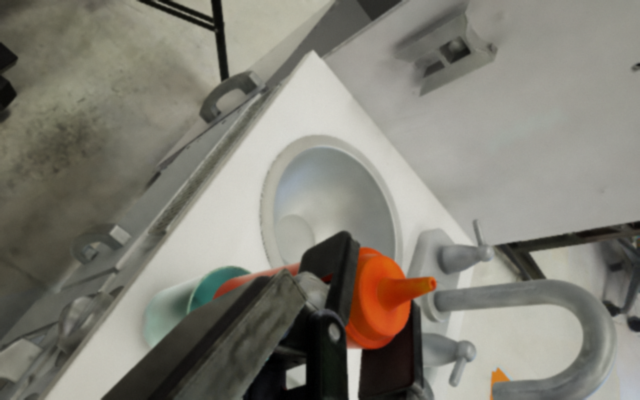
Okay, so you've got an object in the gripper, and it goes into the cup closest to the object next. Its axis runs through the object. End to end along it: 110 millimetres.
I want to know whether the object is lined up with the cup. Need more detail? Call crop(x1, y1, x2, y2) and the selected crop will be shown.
crop(120, 90, 430, 400)
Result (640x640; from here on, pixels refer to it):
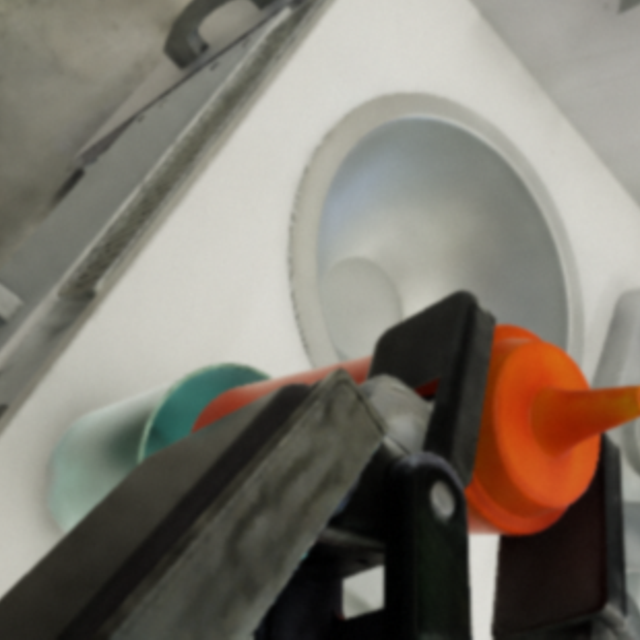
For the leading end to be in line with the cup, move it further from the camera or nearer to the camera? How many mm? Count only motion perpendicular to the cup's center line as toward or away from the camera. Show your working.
Leading end at (249, 459), cup at (232, 463)
Gap along the axis ≈ 4.1 mm
Pushed straight in, it lands at (239, 460)
Its miss has a component of 7.4 px further from the camera
Scale that way ≈ 3.7 px/mm
Offset = 7.4 / 3.7 = 2.0 mm
So: Nearer, 2.0 mm
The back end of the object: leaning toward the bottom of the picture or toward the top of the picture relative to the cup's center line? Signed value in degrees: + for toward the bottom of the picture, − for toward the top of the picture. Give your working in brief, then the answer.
Leading end at (249, 459)
50 mm back along its center line: (387, 442)
If it were straight, that would be at (385, 445)
The difference has a component of 3.2 px toward the top of the picture
At about 5.25 px/mm, that's 3.2 / 5.25 = 0.6 mm
Its back end leans asin(0.6 / 50) = 1° that way, so its leading end points toward the bottom of the picture
So: -1
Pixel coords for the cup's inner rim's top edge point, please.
(227, 367)
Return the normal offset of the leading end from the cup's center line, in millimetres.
2.1 mm
